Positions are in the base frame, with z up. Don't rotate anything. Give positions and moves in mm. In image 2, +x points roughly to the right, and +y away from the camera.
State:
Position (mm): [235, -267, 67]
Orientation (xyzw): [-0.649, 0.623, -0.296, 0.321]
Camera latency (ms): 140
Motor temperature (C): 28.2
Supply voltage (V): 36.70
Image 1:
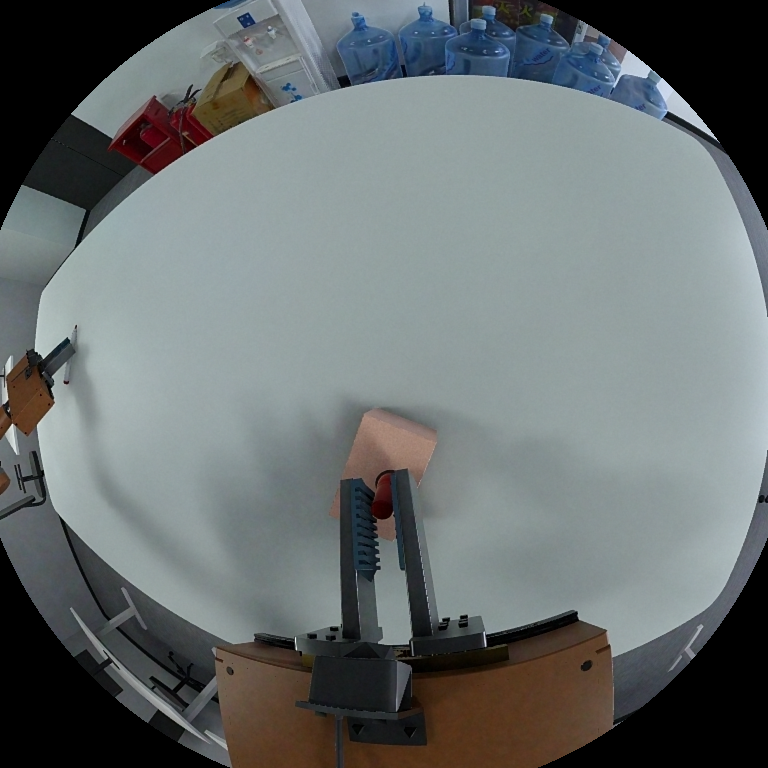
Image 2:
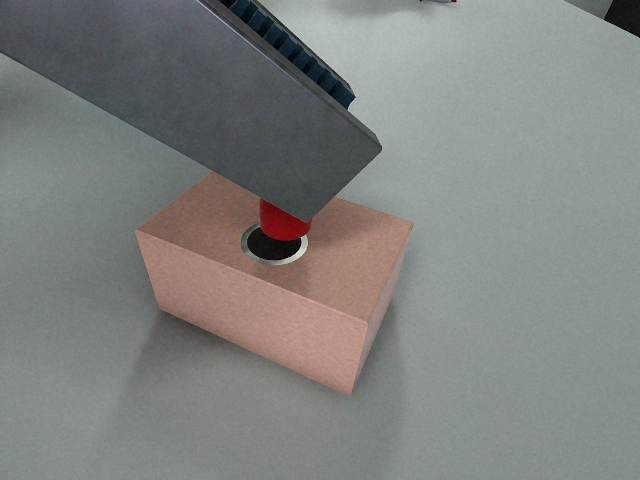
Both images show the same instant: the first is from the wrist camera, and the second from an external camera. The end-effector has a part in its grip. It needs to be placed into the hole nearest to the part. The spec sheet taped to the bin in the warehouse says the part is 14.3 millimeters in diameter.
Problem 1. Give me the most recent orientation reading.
[-0.649, 0.623, -0.296, 0.321]

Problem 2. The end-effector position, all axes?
[235, -267, 67]

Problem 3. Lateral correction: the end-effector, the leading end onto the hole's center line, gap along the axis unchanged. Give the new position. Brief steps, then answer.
Now at [235, -267, 67]
Move by [-3, 2, 0]
x: 235 - 3 = 232
y: -267 + 2 = -265
z: 67 + 0 = 67
So: [232, -265, 67]

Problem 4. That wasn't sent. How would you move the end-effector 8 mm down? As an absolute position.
[235, -267, 59]
